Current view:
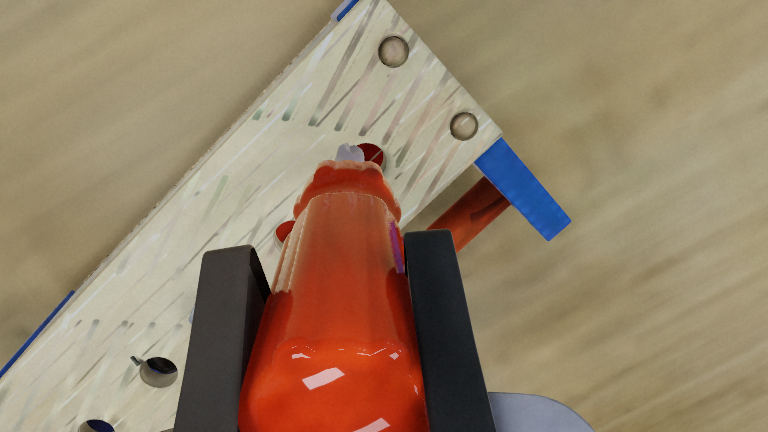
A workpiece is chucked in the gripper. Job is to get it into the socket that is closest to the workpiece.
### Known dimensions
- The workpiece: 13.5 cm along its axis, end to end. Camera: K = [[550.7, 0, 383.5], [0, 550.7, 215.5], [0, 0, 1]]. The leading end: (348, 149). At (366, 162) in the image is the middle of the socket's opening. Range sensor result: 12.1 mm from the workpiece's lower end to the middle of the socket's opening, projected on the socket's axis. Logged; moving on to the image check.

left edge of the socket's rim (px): (346, 163)
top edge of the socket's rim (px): (365, 143)
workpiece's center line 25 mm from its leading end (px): (348, 170)
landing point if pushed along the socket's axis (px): (347, 141)

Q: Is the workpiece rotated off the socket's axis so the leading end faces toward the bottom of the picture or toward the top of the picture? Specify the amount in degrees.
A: 1 deg up

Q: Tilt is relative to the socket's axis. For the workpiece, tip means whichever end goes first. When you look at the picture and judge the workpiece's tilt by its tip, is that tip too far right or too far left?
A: The tip is too far right.

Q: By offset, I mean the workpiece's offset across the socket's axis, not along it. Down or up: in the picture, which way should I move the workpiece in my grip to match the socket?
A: down

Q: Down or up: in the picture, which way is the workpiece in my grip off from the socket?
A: up
